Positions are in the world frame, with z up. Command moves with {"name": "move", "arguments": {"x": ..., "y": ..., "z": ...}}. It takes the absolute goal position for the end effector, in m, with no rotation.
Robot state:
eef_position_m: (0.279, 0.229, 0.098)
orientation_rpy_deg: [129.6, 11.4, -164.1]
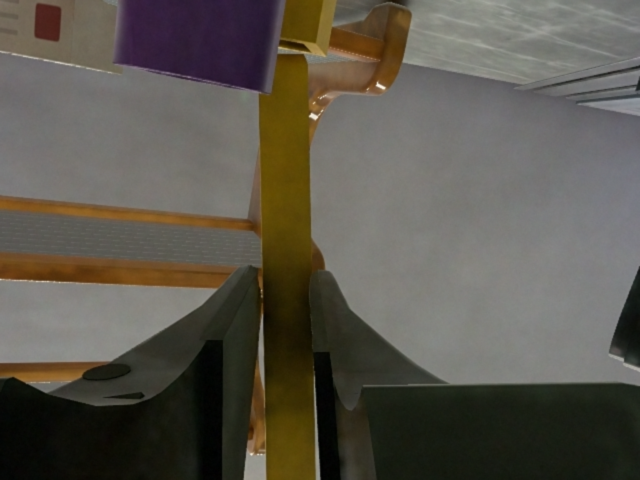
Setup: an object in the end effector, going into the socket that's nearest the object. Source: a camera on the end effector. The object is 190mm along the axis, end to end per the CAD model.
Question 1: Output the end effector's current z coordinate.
0.098 m
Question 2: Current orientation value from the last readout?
[129.6, 11.4, -164.1]
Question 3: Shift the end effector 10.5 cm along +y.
{"name": "move", "arguments": {"x": 0.279, "y": 0.334, "z": 0.098}}
